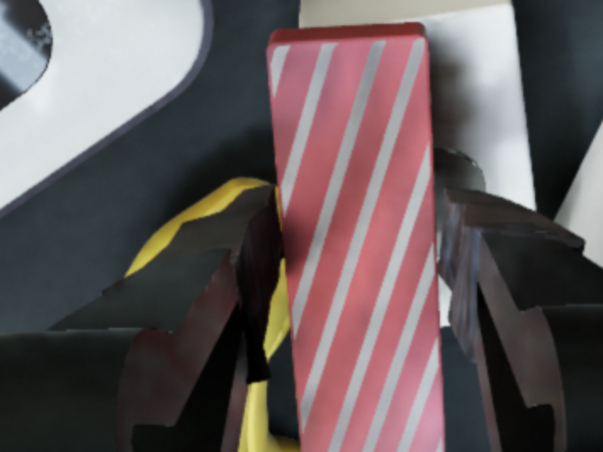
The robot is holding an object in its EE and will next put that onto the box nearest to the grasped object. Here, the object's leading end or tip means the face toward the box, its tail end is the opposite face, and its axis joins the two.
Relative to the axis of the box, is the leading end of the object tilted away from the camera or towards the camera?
Away
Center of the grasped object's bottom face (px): (361, 240)
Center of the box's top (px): (434, 192)
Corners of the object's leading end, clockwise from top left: (270, 28), (425, 20), (443, 428), (305, 434)
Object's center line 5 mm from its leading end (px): (361, 252)
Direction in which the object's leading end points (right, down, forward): [0.02, -0.31, 0.95]
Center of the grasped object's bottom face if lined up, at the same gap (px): (438, 237)
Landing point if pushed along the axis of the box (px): (361, 195)
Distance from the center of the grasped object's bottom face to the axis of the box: 0.013 m
